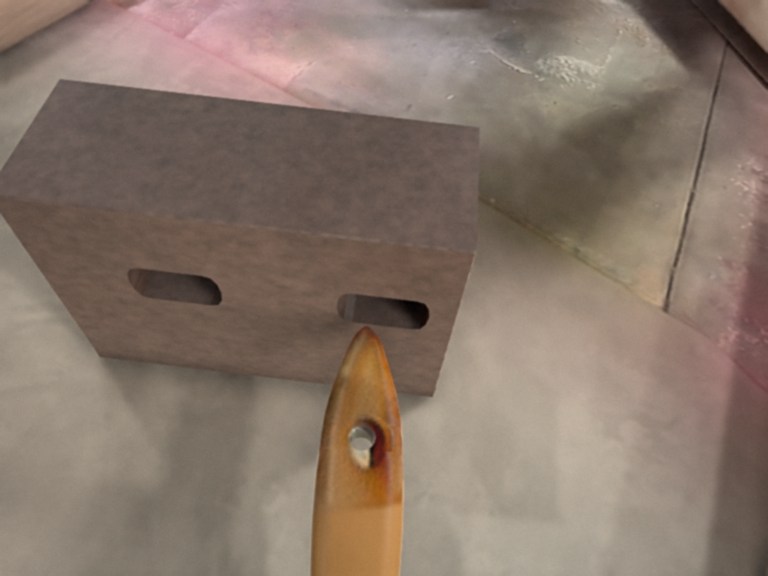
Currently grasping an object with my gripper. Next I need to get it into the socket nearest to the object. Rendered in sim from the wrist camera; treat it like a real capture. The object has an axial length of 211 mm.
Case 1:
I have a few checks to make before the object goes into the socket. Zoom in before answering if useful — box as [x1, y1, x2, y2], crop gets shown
[120, 156, 540, 576]
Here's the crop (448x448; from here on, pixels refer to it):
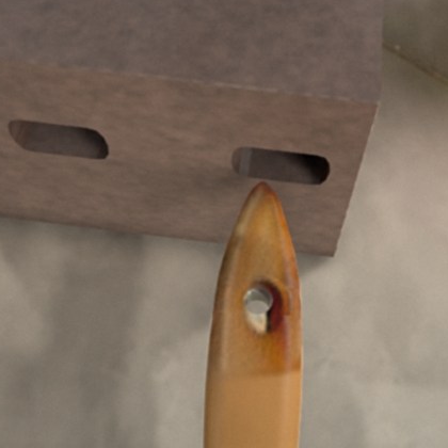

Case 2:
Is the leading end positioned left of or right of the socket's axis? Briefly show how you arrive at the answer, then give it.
Leading end at (263, 183), socket at (280, 166)
Gap along the axis ≈ 4.3 mm
Pushed straight in, it lands at (265, 169)
Its miss has a component of 14.5 px left
Scale that way ≈ 3.93 px/mm
Offset = 14.5 / 3.93 = 3.7 mm
=> left

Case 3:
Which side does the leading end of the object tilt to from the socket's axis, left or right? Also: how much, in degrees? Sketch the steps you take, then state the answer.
Leading end at (263, 183)
50 mm back along its center line: (253, 390)
If it were straight, that would be at (234, 388)
The difference has a component of 18.4 px right
At about 4.77 px/mm, that's 18.4 / 4.77 = 3.9 mm
Its rear end leans asin(3.9 / 50) = 4° that way, so its leading end points left
=> left, 4 degrees

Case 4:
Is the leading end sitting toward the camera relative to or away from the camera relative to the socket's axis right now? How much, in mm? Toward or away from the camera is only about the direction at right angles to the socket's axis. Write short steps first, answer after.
Leading end at (263, 183), socket at (280, 166)
Gap along the axis ≈ 4.3 mm
Pushed straight in, it lands at (265, 169)
Its miss has a component of 5.1 px away from the camera
Scale that way ≈ 2.08 px/mm
Offset = 5.1 / 2.08 = 2.5 mm
=> away, 2.5 mm

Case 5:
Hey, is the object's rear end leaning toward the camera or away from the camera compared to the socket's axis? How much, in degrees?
away, 1 degree
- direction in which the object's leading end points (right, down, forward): [0.03, -0.83, 0.56]
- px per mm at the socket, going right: 3.9
